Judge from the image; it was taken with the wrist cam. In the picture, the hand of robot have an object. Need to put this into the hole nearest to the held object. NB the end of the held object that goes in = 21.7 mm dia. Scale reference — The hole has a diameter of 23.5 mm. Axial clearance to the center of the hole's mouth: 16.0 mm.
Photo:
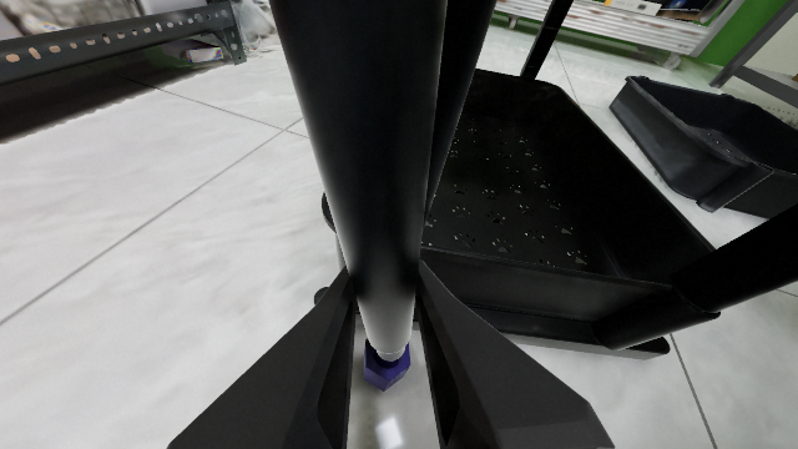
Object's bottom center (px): [390, 345]
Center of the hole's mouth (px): [387, 351]
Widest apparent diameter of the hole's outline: 32 px
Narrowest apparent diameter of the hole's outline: 30 px
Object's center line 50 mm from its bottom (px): [388, 320]
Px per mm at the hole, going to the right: 1.3
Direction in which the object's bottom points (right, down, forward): [0.00, 0.65, 0.76]
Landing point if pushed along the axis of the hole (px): [388, 351]

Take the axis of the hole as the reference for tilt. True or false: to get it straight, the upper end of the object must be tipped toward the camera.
False

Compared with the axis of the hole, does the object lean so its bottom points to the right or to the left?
Right

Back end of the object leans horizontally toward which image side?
Left
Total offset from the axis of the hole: 0 mm
